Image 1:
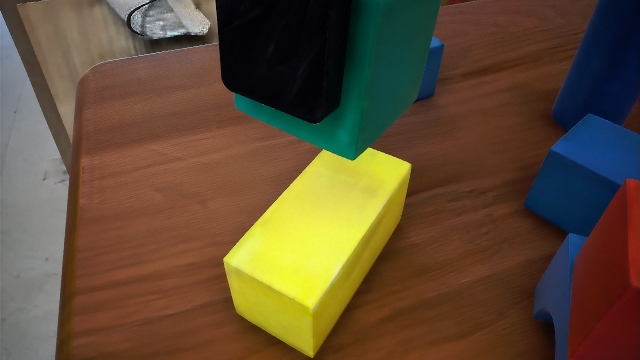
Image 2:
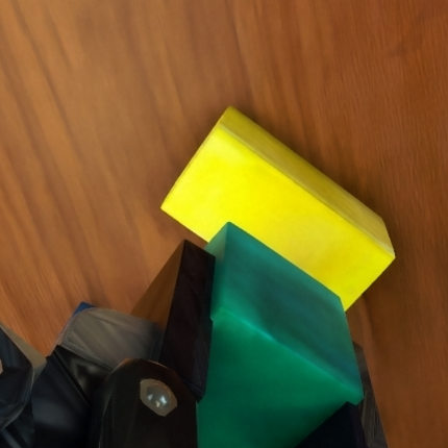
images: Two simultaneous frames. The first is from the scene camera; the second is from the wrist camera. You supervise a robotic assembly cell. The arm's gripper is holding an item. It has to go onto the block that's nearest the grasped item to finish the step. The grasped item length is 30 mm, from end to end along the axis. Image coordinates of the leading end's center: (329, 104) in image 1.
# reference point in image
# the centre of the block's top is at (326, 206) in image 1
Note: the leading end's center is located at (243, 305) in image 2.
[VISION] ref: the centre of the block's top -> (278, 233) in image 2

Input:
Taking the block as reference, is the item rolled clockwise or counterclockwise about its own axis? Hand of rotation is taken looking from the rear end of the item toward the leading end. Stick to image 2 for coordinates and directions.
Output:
clockwise
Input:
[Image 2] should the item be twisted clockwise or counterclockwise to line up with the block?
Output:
counterclockwise
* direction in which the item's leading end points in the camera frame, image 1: [-0.07, 0.75, 0.65]
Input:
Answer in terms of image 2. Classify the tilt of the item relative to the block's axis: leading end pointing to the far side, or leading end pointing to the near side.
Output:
near side
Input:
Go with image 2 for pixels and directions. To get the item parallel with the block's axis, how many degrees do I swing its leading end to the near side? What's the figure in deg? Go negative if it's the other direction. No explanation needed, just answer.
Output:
-4
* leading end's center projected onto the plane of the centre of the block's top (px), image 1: (328, 223)
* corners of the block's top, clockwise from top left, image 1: (336, 134), (413, 163), (312, 310), (220, 258)
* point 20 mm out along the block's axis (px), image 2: (276, 265)
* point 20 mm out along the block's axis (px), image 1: (327, 154)
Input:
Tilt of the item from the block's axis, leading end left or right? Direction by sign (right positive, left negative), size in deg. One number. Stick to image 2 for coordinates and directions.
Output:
-4
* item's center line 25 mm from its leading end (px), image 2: (241, 387)
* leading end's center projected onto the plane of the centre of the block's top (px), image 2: (253, 232)
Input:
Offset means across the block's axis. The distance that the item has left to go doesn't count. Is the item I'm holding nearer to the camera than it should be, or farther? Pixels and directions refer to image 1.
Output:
It's nearer than it should be.
